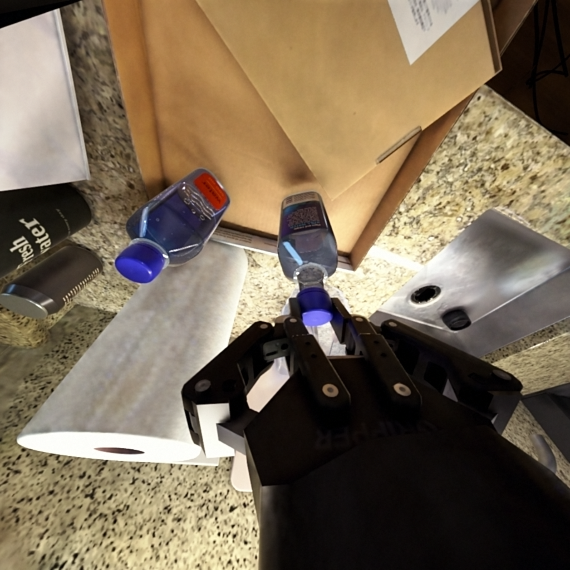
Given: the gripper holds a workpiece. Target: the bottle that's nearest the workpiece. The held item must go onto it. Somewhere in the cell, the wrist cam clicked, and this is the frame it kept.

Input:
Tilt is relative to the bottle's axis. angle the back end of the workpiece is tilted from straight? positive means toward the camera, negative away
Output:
-8.8°
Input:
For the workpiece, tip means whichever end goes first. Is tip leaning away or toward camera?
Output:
toward
